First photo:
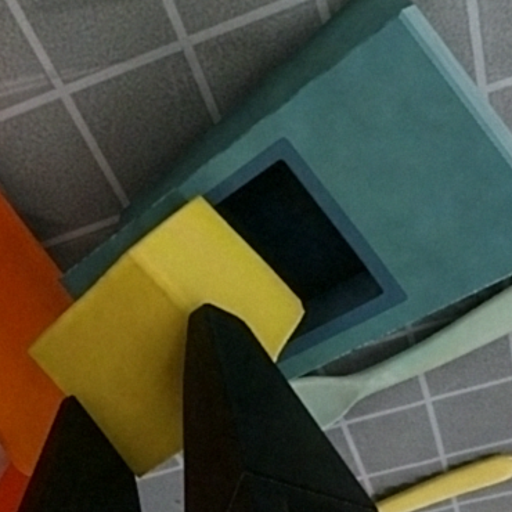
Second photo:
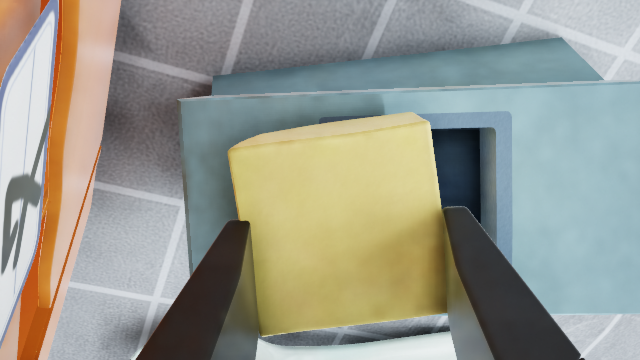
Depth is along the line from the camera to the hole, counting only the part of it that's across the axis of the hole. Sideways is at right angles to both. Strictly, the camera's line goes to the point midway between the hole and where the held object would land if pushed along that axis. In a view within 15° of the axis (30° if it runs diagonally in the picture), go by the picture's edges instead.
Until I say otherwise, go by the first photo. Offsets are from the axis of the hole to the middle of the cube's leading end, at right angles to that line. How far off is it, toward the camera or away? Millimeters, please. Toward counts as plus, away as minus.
-14 mm
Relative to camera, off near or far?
Far
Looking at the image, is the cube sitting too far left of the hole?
Yes
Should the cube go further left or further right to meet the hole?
right
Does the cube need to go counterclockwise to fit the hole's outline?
No
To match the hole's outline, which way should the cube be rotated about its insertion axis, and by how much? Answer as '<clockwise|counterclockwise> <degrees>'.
clockwise 6
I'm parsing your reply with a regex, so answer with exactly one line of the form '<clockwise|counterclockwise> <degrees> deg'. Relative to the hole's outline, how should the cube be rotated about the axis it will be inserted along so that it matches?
clockwise 6 deg
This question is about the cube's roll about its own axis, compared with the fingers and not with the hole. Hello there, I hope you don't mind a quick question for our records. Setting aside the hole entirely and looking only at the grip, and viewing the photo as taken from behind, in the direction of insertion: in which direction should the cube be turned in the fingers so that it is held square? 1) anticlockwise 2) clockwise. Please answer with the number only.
2
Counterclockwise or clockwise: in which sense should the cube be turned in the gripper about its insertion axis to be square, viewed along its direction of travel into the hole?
Clockwise
